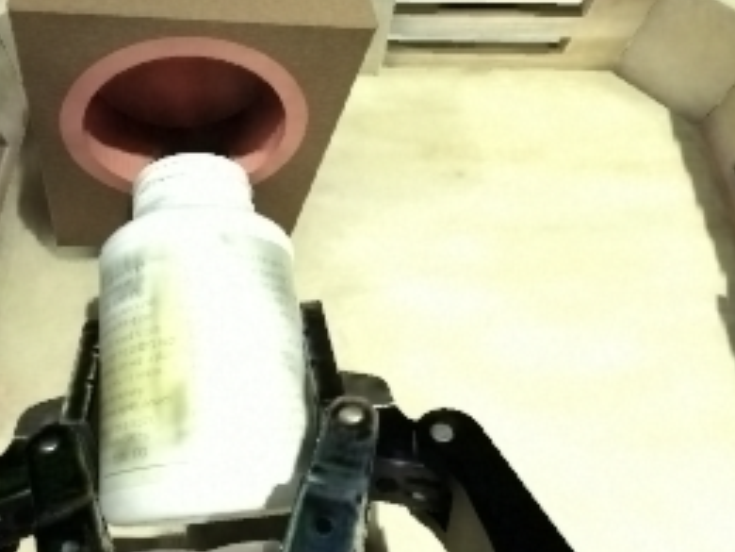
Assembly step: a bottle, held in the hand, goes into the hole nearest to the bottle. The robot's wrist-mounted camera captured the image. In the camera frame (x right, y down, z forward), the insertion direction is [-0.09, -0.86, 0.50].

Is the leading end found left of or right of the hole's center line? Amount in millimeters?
Right, 0.7 mm
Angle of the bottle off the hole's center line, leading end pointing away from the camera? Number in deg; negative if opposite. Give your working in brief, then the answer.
Leading end at (191, 184)
50 mm back along its center line: (202, 340)
If it were straight, that would be at (201, 335)
The difference has a component of 5.2 px away from the camera
At about 1.36 px/mm, that's 5.2 / 1.36 = 3.8 mm
Its rear end leans asin(3.8 / 50) = 4° that way, so its leading end points toward the camera
Answer: -4
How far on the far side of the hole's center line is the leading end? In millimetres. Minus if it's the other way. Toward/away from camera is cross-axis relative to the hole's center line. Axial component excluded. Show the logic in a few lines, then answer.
Leading end at (191, 184), hole at (186, 132)
Gap along the axis ≈ 2.5 mm
Pushed straight in, it lands at (191, 177)
Its miss has a component of 45.3 px away from the camera
Scale that way ≈ 2.1 px/mm
Offset = 45.3 / 2.1 = 21.6 mm
Answer: 21.6
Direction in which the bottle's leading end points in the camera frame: [-0.09, -0.90, 0.43]
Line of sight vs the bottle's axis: 59°
